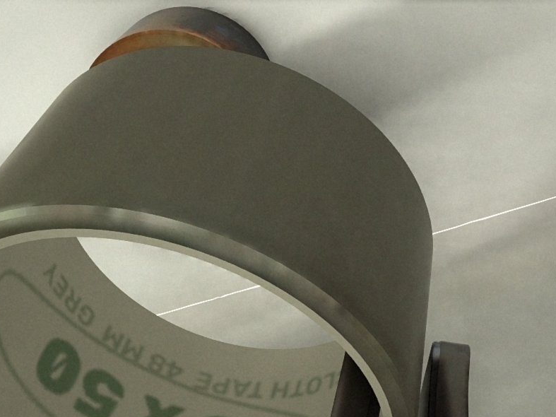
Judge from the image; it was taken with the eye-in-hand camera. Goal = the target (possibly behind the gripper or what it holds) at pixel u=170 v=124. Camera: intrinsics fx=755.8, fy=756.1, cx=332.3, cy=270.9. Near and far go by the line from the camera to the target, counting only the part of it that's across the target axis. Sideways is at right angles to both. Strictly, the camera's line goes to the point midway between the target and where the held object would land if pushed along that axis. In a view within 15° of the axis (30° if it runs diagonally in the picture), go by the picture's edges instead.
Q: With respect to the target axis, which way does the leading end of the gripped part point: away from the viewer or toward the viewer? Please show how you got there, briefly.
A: If it were straight, the gripped part would be seen about 32° from end-on
It's seen about 43° from end-on
Its tail end leans 43 - 32 = 11° away from the viewer, so its leading end points toward the viewer
Answer: Toward
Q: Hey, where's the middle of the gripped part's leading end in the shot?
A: x=233, y=230
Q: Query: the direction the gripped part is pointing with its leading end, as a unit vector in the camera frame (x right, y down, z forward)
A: [0.16, -0.68, 0.72]
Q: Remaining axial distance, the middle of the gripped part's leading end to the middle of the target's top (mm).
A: 36.7 mm
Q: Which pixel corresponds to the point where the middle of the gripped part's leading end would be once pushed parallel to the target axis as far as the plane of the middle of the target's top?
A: x=260, y=160
